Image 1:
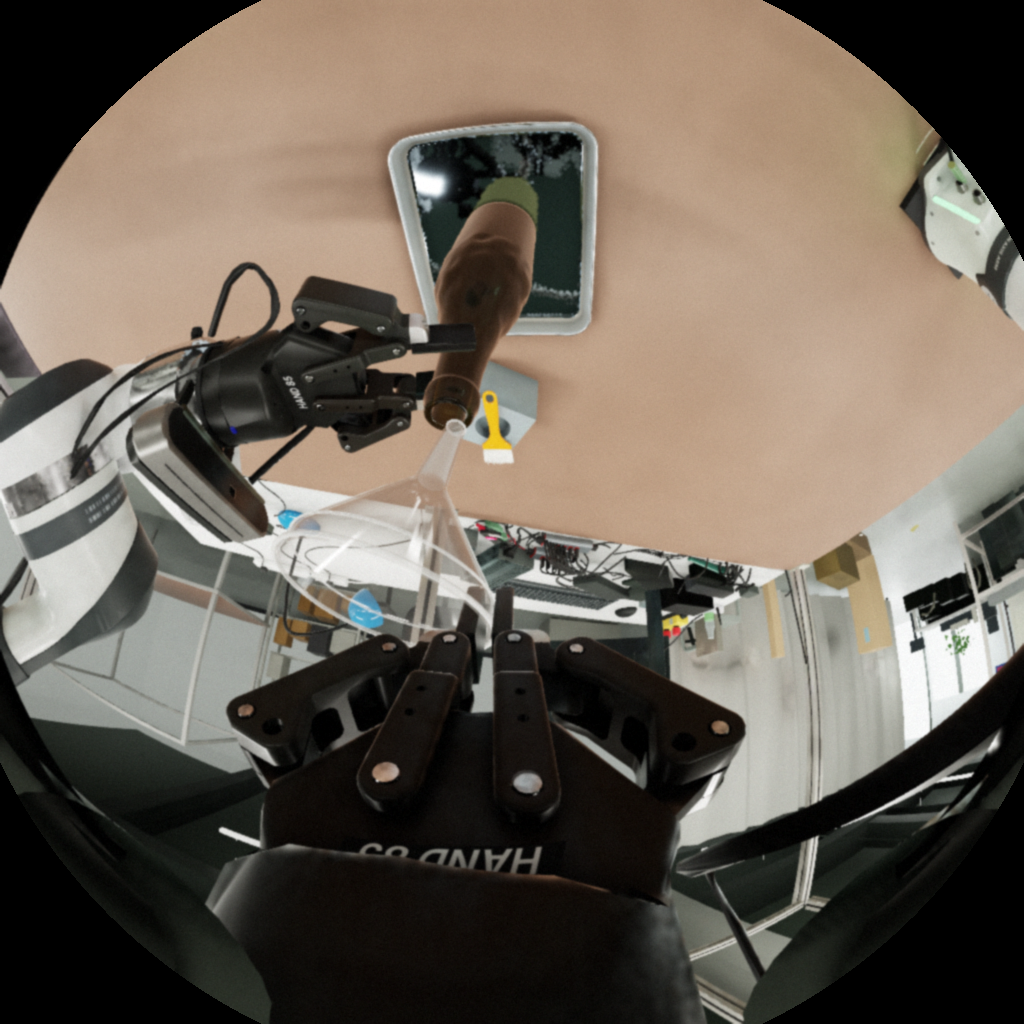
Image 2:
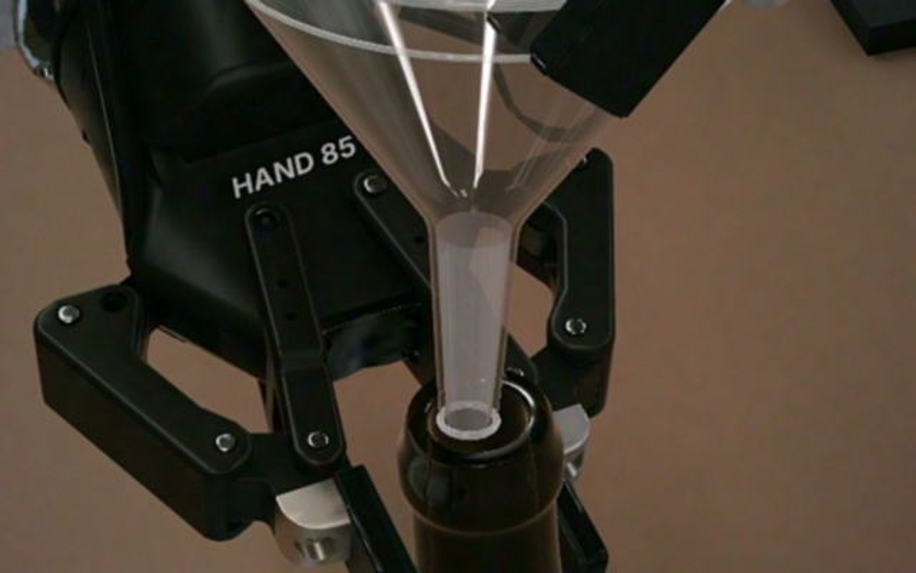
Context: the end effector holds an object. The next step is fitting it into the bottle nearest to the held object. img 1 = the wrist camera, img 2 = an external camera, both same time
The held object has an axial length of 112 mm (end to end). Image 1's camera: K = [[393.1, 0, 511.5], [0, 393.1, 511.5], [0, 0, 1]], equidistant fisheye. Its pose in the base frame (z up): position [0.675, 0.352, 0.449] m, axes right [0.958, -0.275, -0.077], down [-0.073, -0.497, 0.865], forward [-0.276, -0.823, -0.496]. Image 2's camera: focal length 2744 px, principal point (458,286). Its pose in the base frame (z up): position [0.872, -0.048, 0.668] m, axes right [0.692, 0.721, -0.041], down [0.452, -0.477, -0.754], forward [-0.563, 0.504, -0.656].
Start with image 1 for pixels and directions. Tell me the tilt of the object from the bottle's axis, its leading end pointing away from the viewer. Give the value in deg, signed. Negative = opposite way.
+6
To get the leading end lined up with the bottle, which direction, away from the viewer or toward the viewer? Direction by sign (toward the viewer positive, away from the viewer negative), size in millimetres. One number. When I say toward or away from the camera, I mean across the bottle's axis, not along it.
+3.0
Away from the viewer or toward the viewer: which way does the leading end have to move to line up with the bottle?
toward
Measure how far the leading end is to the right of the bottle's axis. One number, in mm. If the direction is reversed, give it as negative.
+6.1
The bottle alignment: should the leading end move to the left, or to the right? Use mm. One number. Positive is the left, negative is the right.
+6.1
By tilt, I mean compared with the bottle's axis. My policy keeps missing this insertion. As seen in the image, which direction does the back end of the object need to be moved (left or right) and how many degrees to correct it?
Right, 10 degrees
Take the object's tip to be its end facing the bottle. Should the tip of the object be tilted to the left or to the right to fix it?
The tip should be tilted to the left.
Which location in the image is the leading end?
(456,426)
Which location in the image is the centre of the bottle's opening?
(448,416)
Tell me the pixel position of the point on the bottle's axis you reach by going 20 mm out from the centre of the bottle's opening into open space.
(441,443)
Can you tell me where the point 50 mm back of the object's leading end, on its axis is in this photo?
(425,492)
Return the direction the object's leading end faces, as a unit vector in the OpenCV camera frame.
[0.21, -0.77, 0.60]
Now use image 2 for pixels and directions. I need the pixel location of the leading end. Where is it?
(468,423)
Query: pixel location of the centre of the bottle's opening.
(477,414)
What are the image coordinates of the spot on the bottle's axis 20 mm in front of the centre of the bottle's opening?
(473,338)
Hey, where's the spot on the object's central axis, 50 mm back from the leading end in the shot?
(474,194)
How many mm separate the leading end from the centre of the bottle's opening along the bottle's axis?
4.0 mm
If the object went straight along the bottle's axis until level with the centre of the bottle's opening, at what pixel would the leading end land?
(469,438)
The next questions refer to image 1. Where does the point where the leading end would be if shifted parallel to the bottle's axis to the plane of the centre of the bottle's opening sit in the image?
(457,421)
